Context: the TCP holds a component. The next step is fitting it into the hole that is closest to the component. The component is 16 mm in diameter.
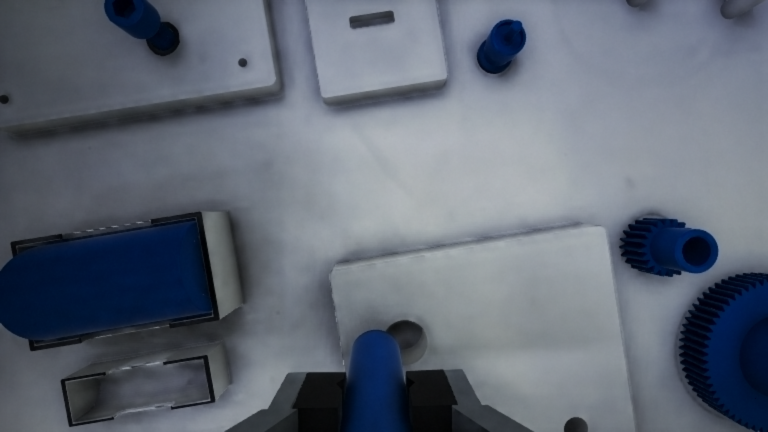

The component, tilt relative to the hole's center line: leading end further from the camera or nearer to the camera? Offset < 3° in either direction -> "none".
nearer

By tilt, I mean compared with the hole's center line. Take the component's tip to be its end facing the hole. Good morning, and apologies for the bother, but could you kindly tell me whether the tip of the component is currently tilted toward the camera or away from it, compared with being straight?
Toward

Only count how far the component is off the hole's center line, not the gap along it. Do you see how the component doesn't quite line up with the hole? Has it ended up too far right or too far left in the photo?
It's ended up too far left.

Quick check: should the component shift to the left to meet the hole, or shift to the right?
It should shift to the right.

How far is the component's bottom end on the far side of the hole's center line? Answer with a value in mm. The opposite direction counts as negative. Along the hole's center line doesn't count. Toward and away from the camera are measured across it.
-3

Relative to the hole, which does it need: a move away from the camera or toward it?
away

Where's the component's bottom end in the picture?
[375, 352]

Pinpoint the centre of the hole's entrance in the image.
[404, 342]

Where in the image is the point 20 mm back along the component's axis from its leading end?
[375, 391]

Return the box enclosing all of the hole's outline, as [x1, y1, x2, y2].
[382, 320, 427, 365]

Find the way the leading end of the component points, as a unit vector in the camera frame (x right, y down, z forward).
[-0.03, -0.08, 1.00]

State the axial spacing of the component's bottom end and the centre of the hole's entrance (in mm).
13

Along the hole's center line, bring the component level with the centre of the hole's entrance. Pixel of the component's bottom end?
[375, 336]
